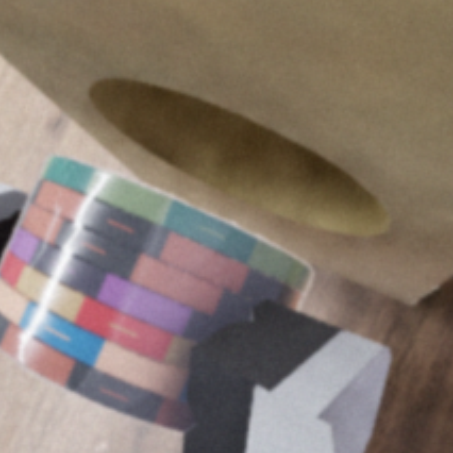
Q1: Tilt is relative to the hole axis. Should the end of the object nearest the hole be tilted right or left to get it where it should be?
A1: right

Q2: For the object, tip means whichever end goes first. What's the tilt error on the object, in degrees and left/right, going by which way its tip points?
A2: 1.5° left

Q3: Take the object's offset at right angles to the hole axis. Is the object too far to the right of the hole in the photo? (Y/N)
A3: N

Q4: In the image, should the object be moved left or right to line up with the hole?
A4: Right

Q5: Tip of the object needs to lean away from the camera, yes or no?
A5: Yes

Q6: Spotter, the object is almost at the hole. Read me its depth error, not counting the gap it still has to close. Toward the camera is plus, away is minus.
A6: -6.8 mm

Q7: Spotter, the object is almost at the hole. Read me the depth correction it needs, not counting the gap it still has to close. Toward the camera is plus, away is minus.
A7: +6.8 mm
